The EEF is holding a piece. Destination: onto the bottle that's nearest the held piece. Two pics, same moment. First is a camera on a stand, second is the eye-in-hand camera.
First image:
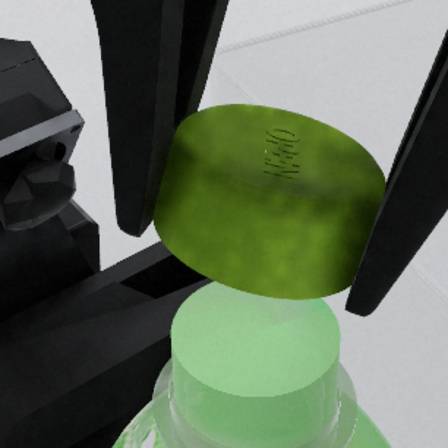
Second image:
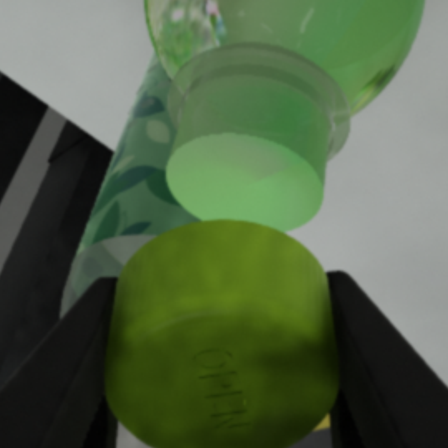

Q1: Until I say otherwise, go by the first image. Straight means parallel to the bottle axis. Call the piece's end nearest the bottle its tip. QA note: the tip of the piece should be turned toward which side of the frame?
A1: Right
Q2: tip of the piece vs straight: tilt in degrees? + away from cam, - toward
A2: -10°
